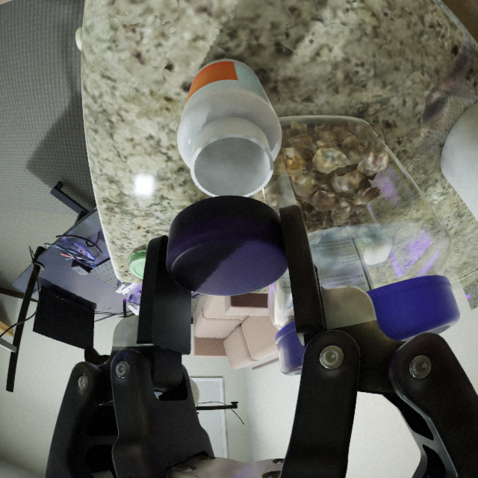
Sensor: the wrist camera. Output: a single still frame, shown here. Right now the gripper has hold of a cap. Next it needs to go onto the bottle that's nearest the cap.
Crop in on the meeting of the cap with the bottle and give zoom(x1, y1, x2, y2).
zoom(120, 100, 360, 340)
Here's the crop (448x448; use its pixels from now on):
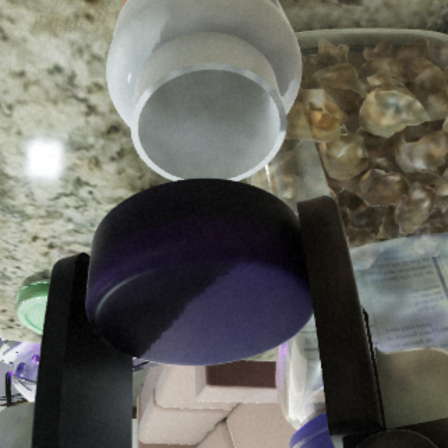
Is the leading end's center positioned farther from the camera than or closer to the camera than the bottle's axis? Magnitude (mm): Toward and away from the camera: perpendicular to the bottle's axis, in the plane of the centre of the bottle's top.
7 mm farther
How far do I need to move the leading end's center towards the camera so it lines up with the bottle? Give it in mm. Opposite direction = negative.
7
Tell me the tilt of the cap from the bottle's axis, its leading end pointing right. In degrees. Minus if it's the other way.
-1.5
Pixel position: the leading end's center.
(198, 253)
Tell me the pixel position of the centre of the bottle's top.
(209, 131)
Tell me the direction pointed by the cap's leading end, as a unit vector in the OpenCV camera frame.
[-0.09, -0.81, 0.59]
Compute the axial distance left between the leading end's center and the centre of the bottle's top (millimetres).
28
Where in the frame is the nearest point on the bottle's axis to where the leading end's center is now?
(216, 227)
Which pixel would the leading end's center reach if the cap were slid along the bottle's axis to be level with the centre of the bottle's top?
(194, 156)
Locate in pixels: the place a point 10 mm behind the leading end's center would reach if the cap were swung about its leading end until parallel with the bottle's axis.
(200, 299)
